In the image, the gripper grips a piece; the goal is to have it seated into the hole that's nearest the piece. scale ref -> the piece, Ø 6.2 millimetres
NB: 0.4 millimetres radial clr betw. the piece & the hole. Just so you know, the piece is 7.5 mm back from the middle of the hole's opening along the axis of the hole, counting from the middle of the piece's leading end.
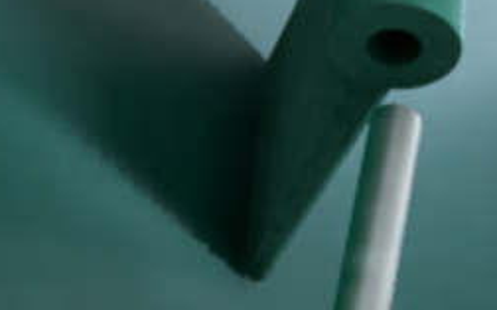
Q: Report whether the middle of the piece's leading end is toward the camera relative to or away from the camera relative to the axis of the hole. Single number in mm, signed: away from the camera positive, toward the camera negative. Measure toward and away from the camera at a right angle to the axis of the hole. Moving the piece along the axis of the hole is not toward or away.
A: 4.0
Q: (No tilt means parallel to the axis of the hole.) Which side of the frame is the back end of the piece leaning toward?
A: Left
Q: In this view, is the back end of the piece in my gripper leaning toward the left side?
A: Yes
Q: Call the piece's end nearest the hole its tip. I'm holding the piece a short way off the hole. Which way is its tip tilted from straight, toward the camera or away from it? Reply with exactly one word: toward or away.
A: away
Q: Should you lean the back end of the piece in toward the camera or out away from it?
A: away
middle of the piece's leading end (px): (396, 117)
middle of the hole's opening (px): (394, 47)
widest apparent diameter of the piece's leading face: 51 px
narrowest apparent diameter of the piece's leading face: 34 px
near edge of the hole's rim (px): (395, 28)
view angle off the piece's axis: 48°
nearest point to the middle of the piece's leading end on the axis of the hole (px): (391, 96)
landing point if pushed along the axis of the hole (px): (399, 68)
